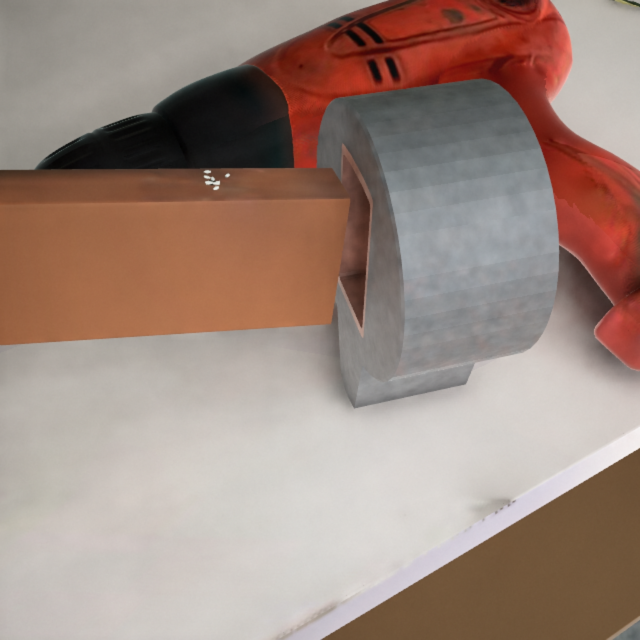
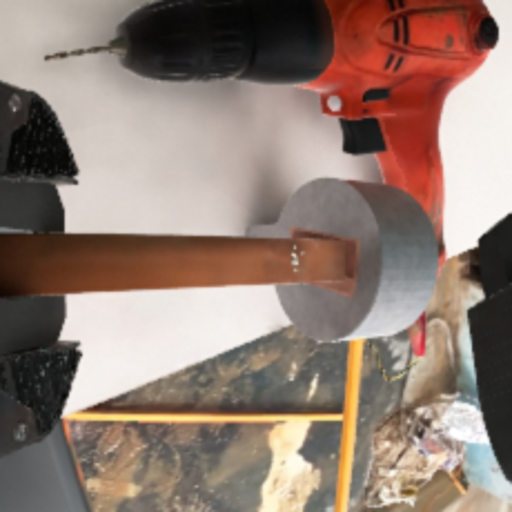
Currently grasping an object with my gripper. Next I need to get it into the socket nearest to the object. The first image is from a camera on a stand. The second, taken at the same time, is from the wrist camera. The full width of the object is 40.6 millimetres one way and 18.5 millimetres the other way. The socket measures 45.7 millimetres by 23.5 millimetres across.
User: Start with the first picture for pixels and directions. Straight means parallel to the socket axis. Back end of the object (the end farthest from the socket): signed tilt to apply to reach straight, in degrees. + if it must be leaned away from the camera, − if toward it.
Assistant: 5°
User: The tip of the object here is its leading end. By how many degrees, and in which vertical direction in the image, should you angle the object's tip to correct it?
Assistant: 7° up
